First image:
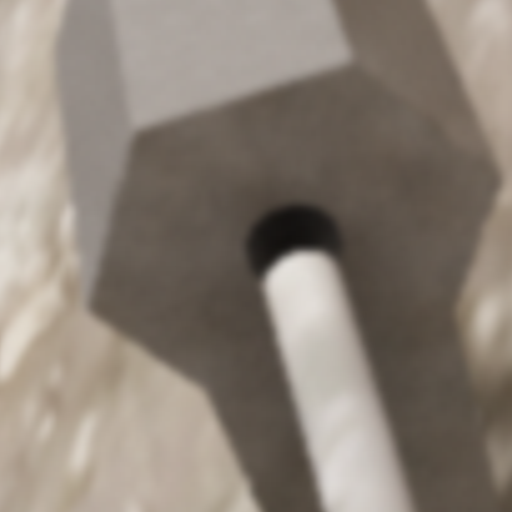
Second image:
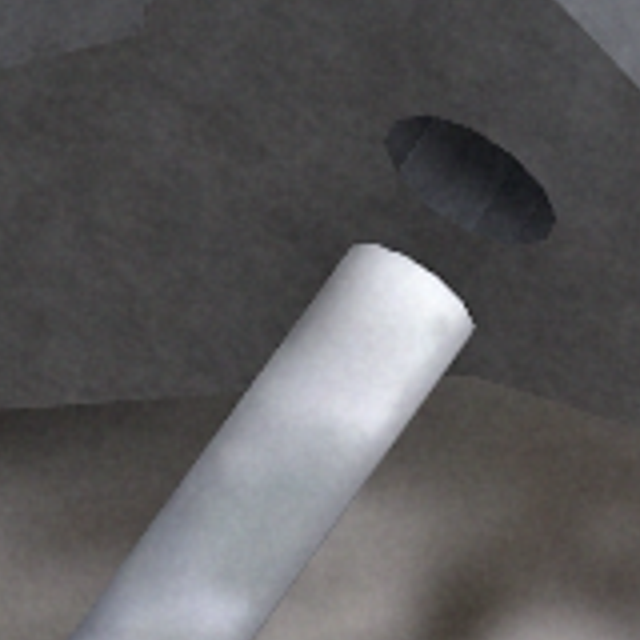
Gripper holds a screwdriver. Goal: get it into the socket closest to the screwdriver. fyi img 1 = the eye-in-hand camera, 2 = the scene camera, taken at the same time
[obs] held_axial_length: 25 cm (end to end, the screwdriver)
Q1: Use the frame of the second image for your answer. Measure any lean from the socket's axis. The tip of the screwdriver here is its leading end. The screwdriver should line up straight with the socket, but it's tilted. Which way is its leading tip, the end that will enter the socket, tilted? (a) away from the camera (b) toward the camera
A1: b
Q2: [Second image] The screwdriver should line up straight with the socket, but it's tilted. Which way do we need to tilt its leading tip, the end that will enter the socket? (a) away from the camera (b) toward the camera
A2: a
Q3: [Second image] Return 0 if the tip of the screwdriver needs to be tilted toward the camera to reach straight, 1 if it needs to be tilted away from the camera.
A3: 1
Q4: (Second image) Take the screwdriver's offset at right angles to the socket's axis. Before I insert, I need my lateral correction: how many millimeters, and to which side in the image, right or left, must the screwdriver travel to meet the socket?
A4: 0.8 mm, left
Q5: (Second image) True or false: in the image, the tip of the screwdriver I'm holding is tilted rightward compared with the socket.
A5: True
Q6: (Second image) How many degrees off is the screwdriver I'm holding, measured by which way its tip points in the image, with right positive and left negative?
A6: 2°
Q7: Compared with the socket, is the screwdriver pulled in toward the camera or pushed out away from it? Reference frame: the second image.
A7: Pulled in
